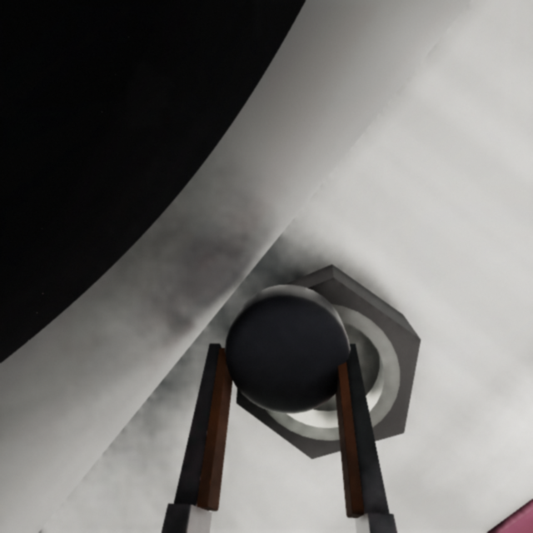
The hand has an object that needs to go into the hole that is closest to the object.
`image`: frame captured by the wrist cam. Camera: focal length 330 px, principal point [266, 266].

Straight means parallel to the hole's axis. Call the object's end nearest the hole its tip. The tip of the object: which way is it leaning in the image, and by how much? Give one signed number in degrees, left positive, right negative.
5°
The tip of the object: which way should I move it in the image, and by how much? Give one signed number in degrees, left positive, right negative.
-5°
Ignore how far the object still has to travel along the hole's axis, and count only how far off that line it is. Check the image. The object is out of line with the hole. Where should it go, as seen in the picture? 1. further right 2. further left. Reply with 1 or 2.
1
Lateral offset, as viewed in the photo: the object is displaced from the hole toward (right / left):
Left
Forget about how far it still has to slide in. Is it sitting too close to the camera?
Yes
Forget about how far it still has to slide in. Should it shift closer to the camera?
No
